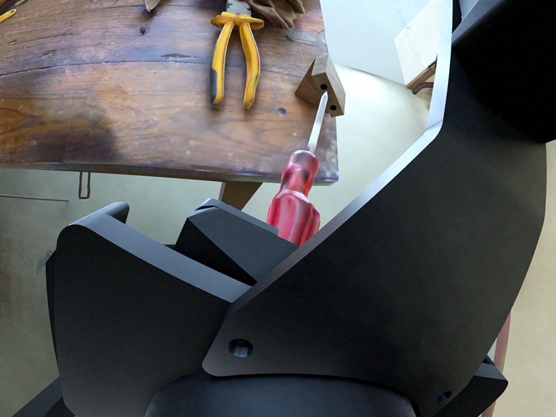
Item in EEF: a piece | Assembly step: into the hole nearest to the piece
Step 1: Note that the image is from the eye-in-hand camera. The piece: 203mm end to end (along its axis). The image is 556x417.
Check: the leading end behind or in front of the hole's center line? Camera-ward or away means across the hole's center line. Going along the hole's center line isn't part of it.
Behind
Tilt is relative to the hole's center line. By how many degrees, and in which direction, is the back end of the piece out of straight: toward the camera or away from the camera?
7°, toward the camera
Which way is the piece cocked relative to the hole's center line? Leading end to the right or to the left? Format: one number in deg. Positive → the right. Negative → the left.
3
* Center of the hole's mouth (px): (323, 86)
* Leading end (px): (326, 92)
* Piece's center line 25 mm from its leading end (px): (322, 105)
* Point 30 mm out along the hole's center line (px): (320, 106)
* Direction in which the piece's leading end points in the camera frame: [0.27, -0.77, 0.59]
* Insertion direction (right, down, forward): [0.21, -0.85, 0.49]
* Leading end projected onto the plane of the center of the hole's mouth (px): (326, 89)
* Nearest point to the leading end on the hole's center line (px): (323, 89)
